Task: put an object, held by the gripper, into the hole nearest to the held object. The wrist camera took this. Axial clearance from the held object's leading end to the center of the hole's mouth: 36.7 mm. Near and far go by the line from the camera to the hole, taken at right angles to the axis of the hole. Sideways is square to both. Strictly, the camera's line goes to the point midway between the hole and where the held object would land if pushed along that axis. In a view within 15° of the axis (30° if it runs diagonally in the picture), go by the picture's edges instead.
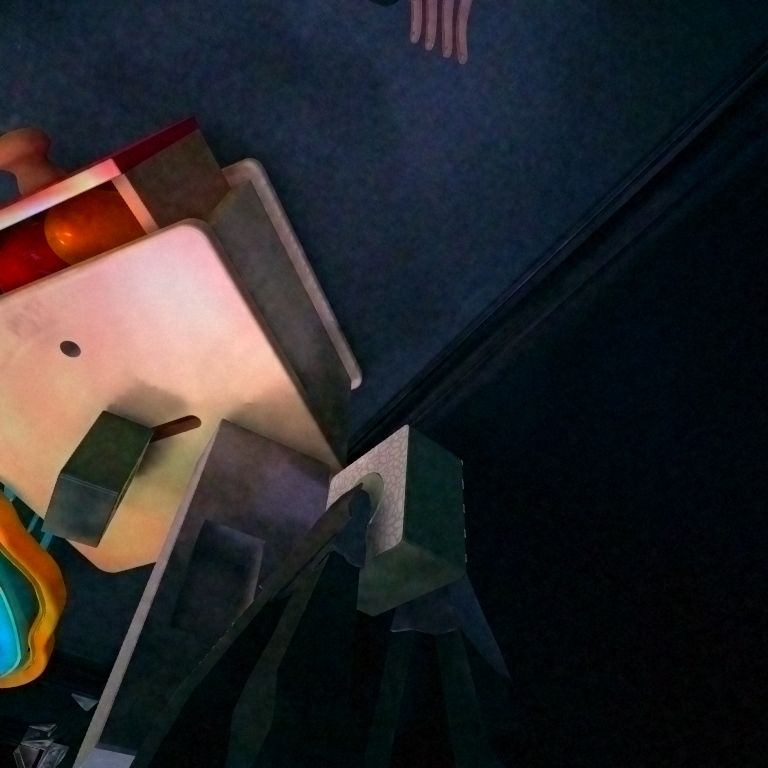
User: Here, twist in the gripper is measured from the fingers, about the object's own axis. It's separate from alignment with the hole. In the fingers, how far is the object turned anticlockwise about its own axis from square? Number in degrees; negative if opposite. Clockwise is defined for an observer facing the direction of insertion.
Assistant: 0.9
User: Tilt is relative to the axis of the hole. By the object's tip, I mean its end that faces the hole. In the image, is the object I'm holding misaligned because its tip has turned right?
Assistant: No
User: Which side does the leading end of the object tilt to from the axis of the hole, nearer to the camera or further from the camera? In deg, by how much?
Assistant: further, 5.1°
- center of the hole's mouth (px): (222, 578)
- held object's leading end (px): (350, 544)
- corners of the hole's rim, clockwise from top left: (204, 518), (265, 541), (242, 648), (166, 626)
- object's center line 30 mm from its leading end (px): (417, 504)
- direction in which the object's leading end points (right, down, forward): [-0.64, 0.53, 0.56]
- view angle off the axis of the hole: 35.3°
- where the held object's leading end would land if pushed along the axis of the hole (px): (295, 604)
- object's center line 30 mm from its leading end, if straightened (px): (404, 483)
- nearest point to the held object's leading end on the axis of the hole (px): (270, 512)
